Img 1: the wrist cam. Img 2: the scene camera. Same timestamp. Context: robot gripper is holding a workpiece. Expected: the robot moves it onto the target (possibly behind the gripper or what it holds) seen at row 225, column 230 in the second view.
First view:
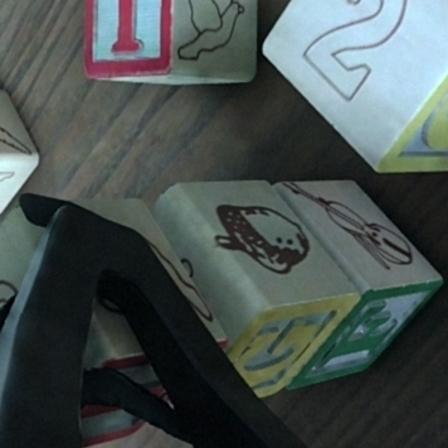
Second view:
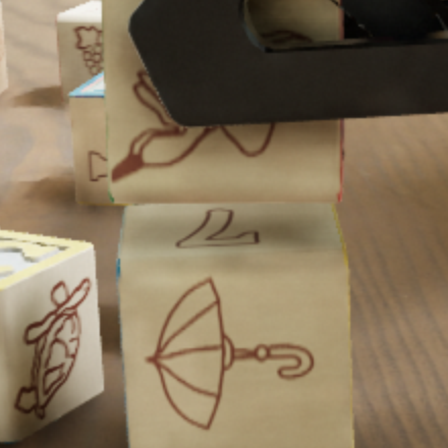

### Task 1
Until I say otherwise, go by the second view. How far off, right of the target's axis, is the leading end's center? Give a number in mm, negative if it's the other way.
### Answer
1

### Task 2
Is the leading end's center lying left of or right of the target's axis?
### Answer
Right

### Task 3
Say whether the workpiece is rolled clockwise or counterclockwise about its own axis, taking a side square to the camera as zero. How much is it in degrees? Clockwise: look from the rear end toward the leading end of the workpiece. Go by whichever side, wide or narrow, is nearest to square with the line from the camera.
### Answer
Clockwise, 4°

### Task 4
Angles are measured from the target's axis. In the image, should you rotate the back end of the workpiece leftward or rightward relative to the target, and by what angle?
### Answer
Leftward, 2°

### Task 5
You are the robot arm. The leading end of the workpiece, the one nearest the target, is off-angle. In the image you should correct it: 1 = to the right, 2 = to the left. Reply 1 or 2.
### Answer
1

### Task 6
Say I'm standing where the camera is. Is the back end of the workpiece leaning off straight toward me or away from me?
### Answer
Away

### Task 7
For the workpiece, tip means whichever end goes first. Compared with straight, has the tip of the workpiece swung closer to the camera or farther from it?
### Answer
closer

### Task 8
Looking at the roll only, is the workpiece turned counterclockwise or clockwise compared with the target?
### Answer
Clockwise

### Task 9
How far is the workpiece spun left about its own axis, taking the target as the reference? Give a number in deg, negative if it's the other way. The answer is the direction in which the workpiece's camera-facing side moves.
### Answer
5

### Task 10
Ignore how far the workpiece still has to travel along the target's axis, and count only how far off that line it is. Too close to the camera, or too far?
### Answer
Too close.

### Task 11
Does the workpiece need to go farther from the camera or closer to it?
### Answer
Farther from the camera, by 2 mm.
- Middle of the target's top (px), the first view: (171, 300)
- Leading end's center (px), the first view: (140, 316)
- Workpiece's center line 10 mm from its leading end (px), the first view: (100, 321)
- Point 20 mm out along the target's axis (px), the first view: (87, 312)
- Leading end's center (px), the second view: (233, 184)
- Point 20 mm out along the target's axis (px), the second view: (223, 83)
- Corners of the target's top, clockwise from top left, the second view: (123, 201), (333, 192), (349, 251), (114, 263)
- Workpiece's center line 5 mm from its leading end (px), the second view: (232, 147)
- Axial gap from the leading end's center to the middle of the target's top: 7 mm
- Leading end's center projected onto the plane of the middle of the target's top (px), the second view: (235, 230)
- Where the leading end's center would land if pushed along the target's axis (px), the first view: (166, 312)
